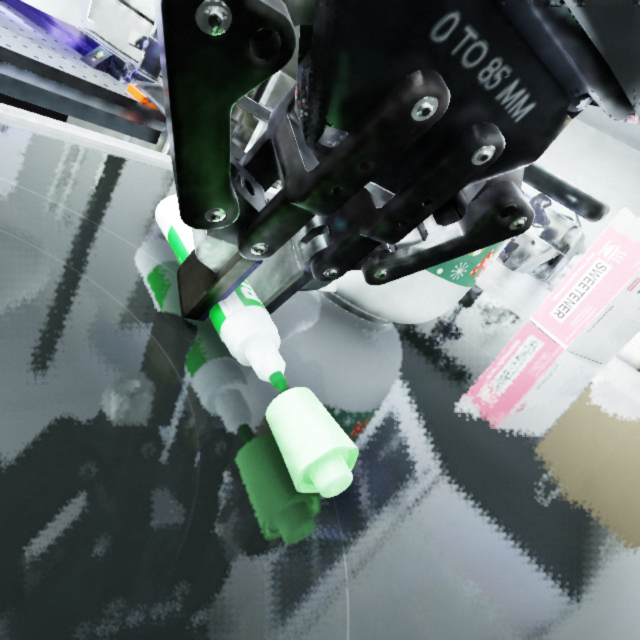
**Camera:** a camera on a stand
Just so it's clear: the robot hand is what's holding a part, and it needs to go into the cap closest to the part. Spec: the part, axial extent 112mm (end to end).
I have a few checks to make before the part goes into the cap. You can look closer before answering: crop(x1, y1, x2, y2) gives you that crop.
crop(210, 330, 350, 470)
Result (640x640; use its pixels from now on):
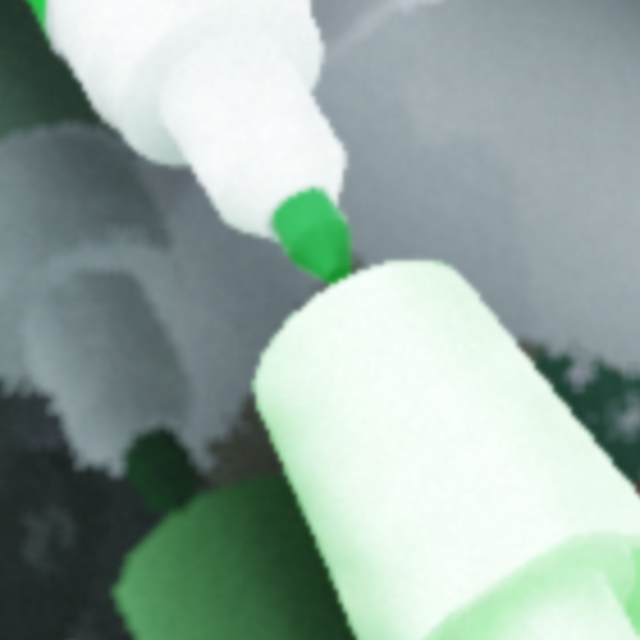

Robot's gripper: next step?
It's lined up and straight, so push it straight in.

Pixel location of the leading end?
x=339, y=275

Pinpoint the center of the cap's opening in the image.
x=365, y=348

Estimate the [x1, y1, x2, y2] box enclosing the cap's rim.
[266, 268, 461, 425]

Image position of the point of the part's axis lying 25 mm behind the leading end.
x=190, y=32

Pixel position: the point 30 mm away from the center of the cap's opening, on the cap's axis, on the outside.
x=187, y=50

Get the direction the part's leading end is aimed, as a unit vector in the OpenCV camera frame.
[0.47, 0.60, -0.64]

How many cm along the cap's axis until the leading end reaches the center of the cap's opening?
0.49 cm

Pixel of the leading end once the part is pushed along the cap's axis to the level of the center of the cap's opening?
x=372, y=330

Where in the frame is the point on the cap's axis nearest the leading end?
x=332, y=293

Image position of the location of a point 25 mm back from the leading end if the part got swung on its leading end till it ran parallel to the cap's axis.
x=193, y=33
